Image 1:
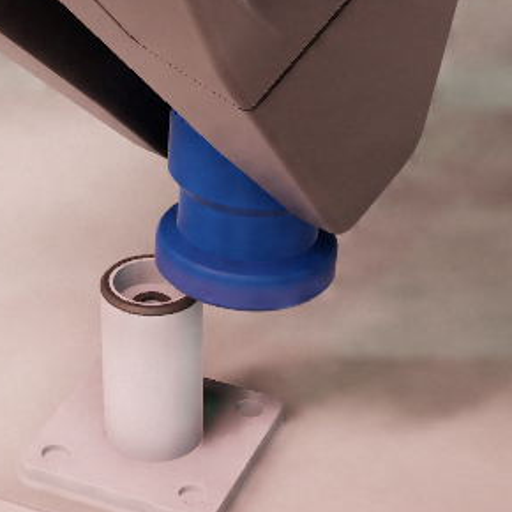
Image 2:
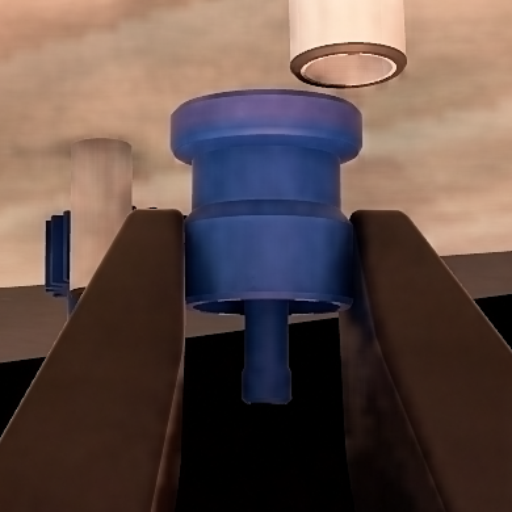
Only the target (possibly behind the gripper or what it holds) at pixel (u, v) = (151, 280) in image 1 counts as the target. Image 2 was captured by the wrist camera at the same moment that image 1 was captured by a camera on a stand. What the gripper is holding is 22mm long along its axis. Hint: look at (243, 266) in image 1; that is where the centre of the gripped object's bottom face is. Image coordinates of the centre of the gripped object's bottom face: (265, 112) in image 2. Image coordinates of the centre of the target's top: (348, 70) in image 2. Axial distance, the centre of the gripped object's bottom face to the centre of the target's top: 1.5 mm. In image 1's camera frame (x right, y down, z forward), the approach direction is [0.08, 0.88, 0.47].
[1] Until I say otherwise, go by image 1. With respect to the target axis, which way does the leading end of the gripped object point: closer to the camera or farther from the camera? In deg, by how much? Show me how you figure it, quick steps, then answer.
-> Leading end at (243, 266)
10 mm back along its center line: (252, 157)
If it were straight, that would be at (244, 160)
The difference has a component of 3.6 px farther from the camera
At about 6.54 px/mm, that's 3.6 / 6.54 = 0.6 mm
Its rear end leans asin(0.6 / 10) = 3° that way, so its leading end points closer to the camera
So: Closer, 3 degrees
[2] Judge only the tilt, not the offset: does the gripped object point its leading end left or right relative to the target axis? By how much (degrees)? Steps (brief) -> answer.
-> Leading end at (243, 266)
10 mm back along its center line: (252, 157)
If it were straight, that would be at (244, 160)
The difference has a component of 8.2 px right
At about 12.96 px/mm, that's 8.2 / 12.96 = 0.6 mm
Its rear end leans asin(0.6 / 10) = 3° that way, so its leading end points left
So: Left, 3 degrees
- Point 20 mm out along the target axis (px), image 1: (148, 64)
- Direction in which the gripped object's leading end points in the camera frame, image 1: [0.01, 0.90, 0.43]
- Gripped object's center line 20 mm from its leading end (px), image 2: (266, 378)
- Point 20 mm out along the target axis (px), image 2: (358, 343)
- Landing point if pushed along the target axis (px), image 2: (265, 92)
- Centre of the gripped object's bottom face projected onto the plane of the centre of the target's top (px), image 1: (243, 282)
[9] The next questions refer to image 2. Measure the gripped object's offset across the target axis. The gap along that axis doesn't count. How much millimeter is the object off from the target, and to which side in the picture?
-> 6.2 mm to the left
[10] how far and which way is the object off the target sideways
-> 6.2 mm left
